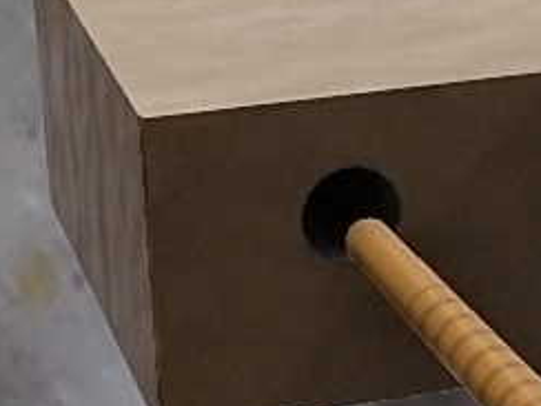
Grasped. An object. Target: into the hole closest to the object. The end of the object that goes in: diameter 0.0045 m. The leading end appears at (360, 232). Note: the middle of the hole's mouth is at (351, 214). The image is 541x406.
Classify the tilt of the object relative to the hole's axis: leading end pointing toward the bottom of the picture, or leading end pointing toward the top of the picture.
up
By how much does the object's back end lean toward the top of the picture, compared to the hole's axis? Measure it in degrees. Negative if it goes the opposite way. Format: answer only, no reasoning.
-4
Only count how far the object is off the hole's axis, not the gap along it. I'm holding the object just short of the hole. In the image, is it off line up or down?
up
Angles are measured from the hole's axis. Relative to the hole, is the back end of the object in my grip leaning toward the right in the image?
Yes
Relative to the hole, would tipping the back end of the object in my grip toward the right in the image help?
No
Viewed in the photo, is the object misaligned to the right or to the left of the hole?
Left
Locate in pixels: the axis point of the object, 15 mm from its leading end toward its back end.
(436, 313)
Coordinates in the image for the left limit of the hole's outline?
(301, 221)
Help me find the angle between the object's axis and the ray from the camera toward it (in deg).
33
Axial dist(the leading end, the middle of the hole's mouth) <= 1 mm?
no
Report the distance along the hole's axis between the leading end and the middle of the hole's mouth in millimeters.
14 mm
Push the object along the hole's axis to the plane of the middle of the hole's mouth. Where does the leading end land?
(314, 172)
